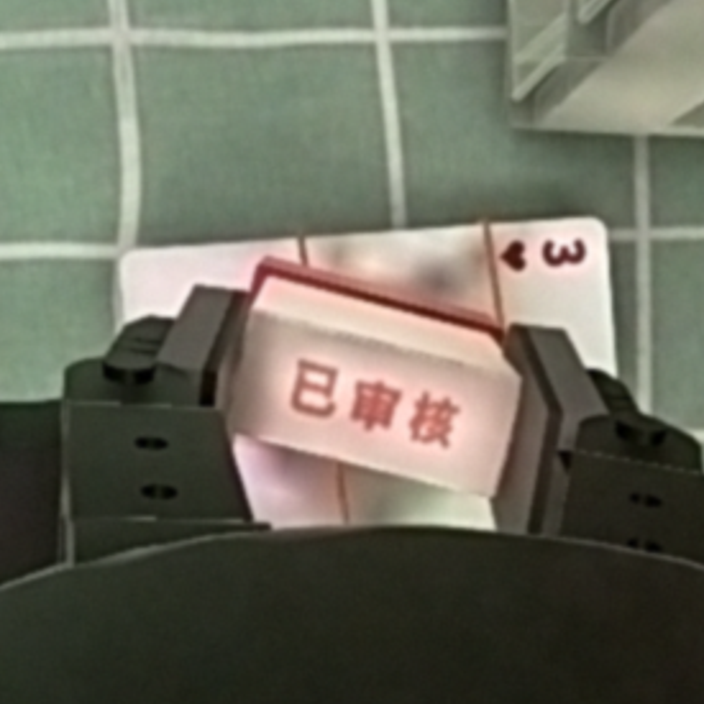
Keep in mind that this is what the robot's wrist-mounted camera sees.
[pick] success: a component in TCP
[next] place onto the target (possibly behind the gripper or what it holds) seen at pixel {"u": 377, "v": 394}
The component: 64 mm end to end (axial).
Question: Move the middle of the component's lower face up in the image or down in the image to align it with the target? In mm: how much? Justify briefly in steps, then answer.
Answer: Leading end at [364, 337], target at [377, 394]
Gap along the axis ≈ 17.3 mm
Pushed straight on, it lands at [359, 338]
Its miss has a component of 56.0 px up in the image
Scale that way ≈ 5.78 px/mm
Offset = 56.0 / 5.78 = 9.7 mm
Answer: Down, 9.7 mm
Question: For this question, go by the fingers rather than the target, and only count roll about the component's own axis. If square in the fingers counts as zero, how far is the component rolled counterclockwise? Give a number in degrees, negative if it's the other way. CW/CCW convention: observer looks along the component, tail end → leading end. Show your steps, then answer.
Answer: Across its leading end, its midline runs from [250, 307] to [476, 367]
Square in the fingers, that would run from [247, 323] to [479, 351]
So it's rolled about 8° clockwise
Answer: -8
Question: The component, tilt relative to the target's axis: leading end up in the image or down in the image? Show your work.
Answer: Leading end at [364, 337]
50 mm back along its center line: [371, 386]
If it were straight, that would be at [380, 335]
The difference has a component of 50.7 px down in the image
At about 8.0 px/mm, that's 50.7 / 8.0 = 6.3 mm
Its tail end leans asin(6.3 / 50) = 7° that way, so its leading end points up in the image
Answer: Up
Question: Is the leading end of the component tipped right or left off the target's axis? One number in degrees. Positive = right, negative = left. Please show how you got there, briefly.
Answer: Leading end at [364, 337]
50 mm back along its center line: [371, 386]
If it were straight, that would be at [380, 335]
The difference has a component of 8.4 px left
At about 7.98 px/mm, that's 8.4 / 7.98 = 1.1 mm
Its tail end leans asin(1.1 / 50) = 1° that way, so its leading end points right
Answer: 1
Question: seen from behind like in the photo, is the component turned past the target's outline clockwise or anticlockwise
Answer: clockwise
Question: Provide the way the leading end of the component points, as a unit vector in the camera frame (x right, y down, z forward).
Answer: [-0.03, -0.19, 0.98]
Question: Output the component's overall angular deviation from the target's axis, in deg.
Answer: 7°
